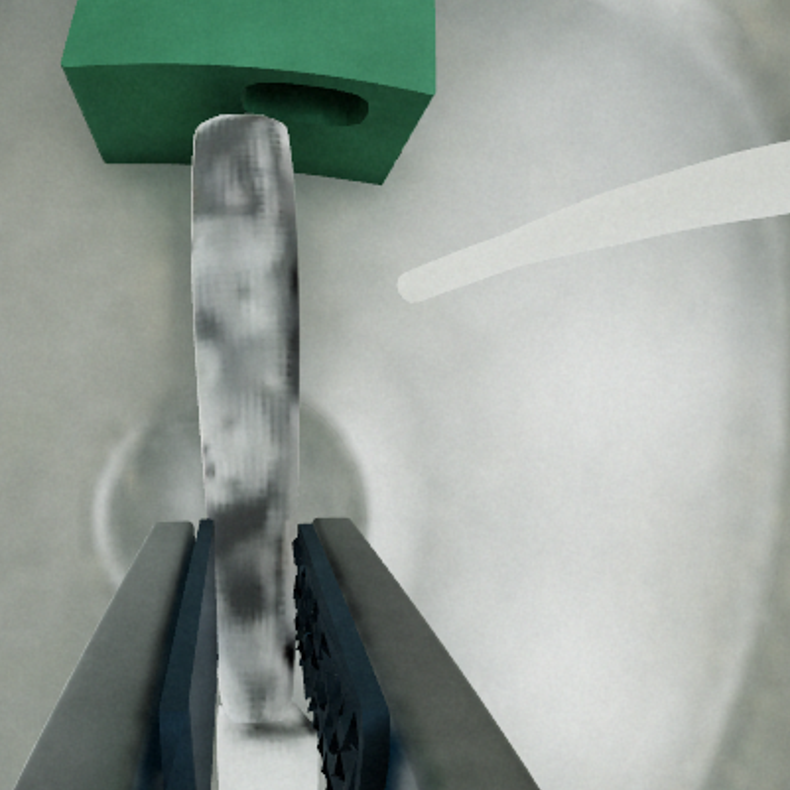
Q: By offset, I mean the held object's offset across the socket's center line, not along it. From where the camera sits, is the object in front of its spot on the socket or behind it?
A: behind

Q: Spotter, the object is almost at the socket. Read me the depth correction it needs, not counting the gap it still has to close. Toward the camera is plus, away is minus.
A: +3 mm

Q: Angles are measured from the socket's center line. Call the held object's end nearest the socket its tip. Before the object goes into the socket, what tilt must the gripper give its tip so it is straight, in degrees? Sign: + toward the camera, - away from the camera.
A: +4°

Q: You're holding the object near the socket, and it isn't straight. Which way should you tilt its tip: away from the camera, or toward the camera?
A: toward

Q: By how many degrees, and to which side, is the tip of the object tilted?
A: 6° to the left

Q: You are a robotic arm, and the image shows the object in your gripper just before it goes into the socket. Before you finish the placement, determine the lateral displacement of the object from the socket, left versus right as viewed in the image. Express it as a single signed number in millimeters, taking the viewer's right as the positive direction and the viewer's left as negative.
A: -10 mm
